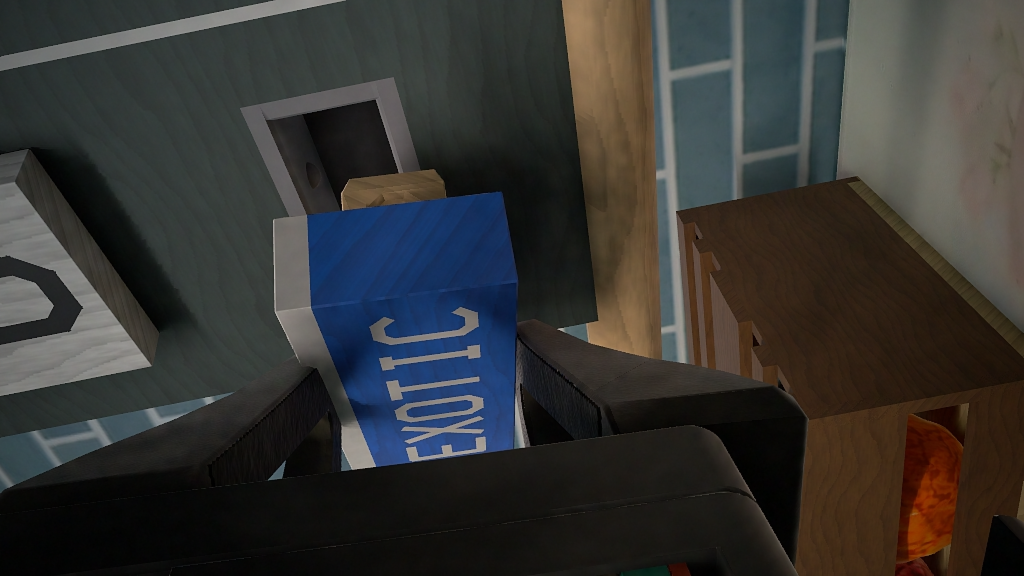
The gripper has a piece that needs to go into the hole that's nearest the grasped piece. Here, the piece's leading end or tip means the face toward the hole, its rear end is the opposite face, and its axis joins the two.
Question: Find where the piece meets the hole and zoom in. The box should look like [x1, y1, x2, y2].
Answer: [130, 50, 590, 510]
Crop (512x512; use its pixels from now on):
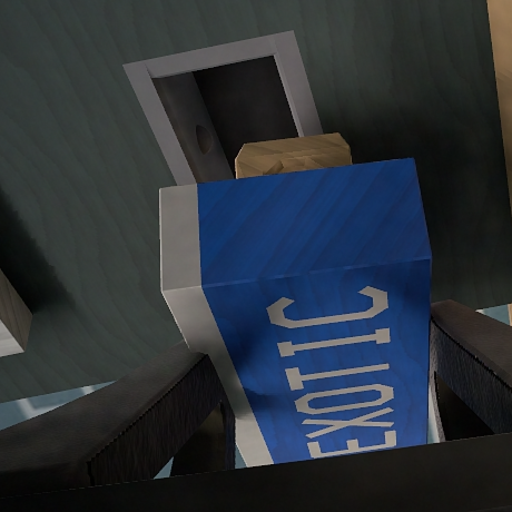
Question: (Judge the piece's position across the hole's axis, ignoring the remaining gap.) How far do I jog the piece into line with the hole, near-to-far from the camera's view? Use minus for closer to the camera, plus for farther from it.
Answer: -3 mm
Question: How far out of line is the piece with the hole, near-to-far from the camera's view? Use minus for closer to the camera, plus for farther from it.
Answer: +3 mm
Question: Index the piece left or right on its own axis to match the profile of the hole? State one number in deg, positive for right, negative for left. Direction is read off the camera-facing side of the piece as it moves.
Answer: -7
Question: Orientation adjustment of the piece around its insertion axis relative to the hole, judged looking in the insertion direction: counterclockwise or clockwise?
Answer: counterclockwise
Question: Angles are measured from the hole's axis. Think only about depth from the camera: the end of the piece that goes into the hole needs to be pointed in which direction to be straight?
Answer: Away from the camera
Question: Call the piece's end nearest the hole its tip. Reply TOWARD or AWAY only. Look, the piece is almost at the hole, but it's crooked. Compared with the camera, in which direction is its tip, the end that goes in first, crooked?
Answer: TOWARD
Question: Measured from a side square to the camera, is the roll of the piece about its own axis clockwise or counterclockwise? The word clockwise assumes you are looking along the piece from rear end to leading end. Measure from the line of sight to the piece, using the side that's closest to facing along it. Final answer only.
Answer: Counterclockwise
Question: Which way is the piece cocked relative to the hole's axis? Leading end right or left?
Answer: Left
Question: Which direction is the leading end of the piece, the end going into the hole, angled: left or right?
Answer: left
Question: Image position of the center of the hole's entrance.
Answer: (251, 163)
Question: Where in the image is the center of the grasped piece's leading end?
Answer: (303, 201)
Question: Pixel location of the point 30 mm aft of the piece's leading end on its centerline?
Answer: (320, 355)
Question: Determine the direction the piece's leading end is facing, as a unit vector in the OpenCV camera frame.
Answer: [-0.15, -0.86, 0.49]
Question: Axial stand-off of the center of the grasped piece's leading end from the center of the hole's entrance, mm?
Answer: 7 mm
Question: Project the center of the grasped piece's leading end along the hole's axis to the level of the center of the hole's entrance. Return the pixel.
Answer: (301, 174)
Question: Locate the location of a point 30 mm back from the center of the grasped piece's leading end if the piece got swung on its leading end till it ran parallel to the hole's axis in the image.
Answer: (311, 331)
